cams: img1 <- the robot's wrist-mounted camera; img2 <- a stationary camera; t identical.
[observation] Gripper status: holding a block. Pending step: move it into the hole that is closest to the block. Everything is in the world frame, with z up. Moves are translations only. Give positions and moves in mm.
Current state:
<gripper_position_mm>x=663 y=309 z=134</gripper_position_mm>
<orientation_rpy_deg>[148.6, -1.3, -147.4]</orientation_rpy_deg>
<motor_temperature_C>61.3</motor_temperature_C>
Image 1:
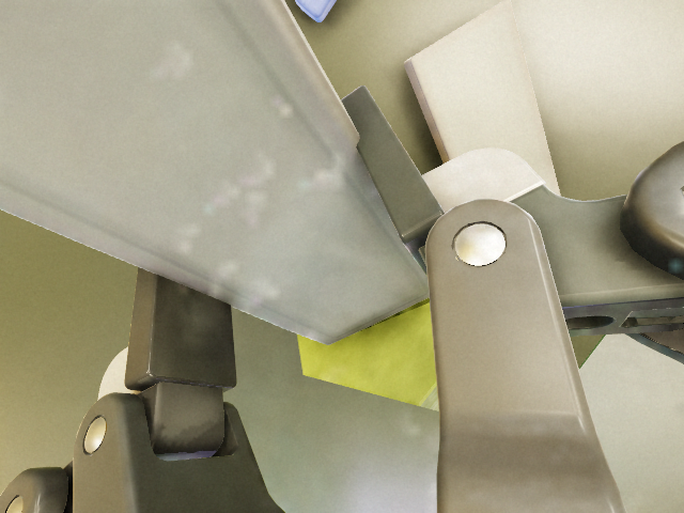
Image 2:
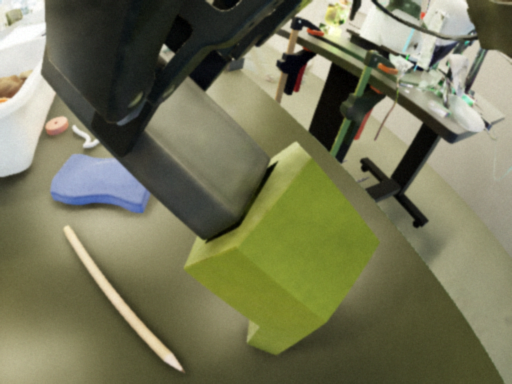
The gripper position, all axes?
x=663 y=309 z=134

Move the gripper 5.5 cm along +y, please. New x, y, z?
x=663 y=364 z=134
